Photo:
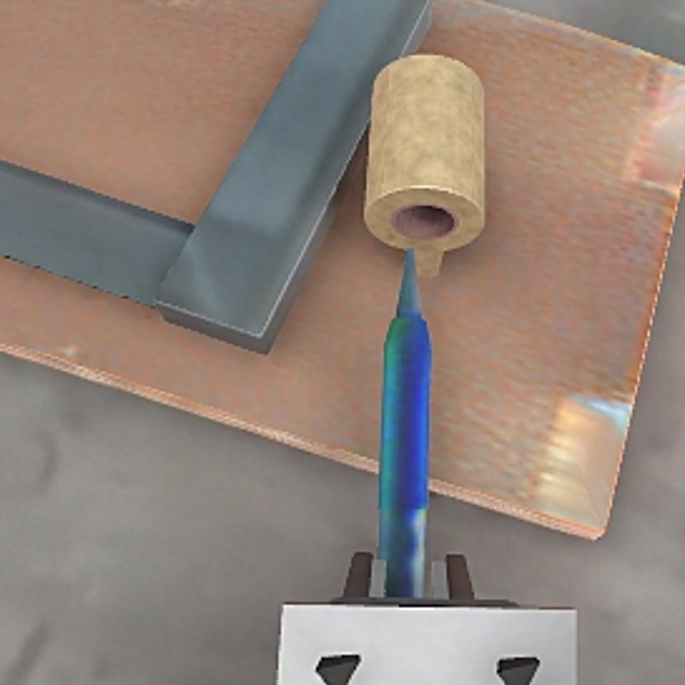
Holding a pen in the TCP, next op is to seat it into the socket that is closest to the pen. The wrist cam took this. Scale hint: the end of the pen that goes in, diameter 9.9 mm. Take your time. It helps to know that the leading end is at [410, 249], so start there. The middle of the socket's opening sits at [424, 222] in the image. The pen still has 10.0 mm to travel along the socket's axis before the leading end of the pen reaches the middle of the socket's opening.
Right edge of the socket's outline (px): [454, 223]
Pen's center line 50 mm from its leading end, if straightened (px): [403, 444]

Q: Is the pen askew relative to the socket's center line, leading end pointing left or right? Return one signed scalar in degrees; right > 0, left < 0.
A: 0

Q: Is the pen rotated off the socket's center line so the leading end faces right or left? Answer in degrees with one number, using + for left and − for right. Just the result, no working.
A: 0

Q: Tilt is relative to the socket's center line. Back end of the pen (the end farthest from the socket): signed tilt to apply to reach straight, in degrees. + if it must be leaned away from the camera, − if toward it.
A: -12°

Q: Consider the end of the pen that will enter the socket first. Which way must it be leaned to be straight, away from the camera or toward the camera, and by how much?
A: Away from the camera, 12°
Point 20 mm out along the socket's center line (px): [422, 291]

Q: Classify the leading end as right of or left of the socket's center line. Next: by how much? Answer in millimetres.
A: Left, 3.4 mm

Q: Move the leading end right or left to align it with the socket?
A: Right
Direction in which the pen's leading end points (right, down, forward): [0.01, -0.97, 0.23]
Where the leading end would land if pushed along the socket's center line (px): [411, 214]

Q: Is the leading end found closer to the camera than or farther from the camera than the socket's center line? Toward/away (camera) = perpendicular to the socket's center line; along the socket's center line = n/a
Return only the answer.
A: Closer
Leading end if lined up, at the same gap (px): [423, 256]
